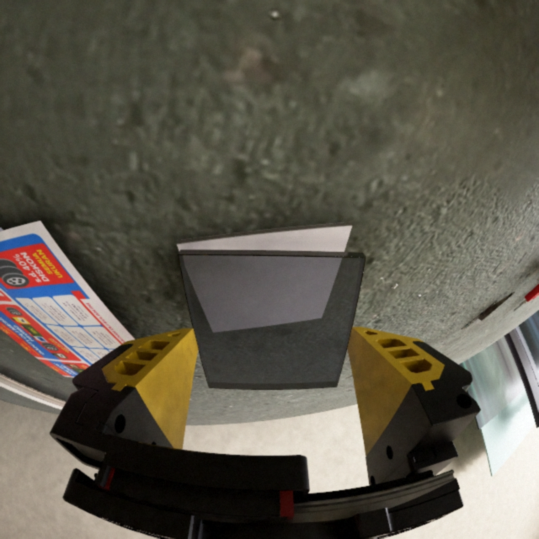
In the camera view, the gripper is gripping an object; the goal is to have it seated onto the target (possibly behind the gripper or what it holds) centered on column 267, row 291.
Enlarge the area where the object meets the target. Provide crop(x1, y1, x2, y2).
crop(160, 100, 470, 410)
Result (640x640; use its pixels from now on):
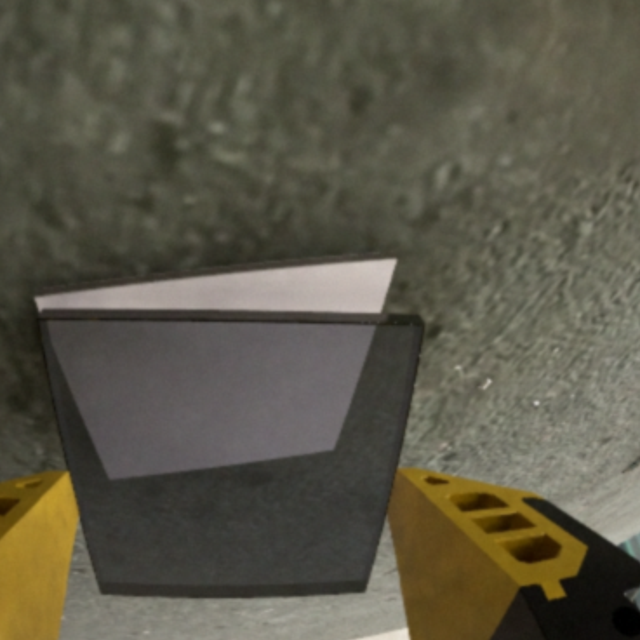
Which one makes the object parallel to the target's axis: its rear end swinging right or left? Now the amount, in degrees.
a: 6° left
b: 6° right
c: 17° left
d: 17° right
b
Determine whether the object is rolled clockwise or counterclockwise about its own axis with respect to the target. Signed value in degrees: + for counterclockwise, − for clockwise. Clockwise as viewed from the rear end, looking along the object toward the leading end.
-1
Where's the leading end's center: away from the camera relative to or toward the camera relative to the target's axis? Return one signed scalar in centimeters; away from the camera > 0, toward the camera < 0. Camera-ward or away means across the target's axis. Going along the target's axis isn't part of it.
-0.01
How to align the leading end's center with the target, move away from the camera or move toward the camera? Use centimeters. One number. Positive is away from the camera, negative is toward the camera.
0.01
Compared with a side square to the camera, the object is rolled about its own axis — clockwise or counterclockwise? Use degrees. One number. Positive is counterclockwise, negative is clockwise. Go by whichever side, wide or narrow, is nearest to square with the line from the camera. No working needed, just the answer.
0
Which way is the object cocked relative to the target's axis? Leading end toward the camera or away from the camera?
Away
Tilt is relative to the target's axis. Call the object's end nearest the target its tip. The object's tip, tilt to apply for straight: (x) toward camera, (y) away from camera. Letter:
x
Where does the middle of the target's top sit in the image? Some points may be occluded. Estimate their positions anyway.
(222, 394)
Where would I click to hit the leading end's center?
(232, 476)
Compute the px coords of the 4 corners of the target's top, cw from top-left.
(32, 296), (399, 258), (334, 450), (108, 480)
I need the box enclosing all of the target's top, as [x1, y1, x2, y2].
[32, 258, 399, 480]
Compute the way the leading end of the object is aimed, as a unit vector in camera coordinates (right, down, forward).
[0.00, -0.48, 0.88]
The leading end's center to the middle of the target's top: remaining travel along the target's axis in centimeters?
2.46 cm
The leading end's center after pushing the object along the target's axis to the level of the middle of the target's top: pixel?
(219, 395)
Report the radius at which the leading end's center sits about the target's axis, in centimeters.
0.09 cm
